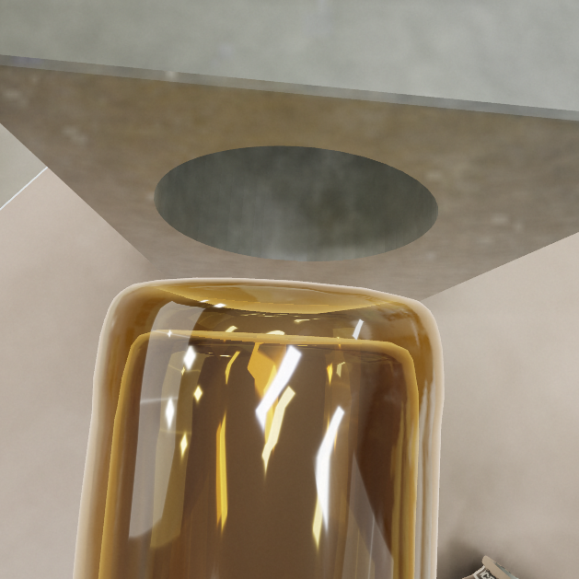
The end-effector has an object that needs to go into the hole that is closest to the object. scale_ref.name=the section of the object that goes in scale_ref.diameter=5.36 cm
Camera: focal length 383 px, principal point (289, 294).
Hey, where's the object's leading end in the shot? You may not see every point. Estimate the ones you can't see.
(276, 294)
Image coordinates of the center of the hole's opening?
(293, 223)
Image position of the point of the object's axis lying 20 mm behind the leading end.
(269, 414)
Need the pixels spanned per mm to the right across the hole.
4.9
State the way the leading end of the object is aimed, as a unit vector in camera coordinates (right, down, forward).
[0.06, -0.99, 0.09]
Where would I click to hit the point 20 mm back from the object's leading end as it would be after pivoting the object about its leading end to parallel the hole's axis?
(268, 416)
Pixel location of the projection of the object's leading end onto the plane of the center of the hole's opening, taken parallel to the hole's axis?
(282, 203)
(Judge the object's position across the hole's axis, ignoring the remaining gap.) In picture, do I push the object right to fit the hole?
Yes
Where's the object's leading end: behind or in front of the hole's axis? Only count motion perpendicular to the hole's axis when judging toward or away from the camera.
in front
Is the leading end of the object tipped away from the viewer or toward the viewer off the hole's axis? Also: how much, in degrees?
6° toward
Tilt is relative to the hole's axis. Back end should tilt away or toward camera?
toward
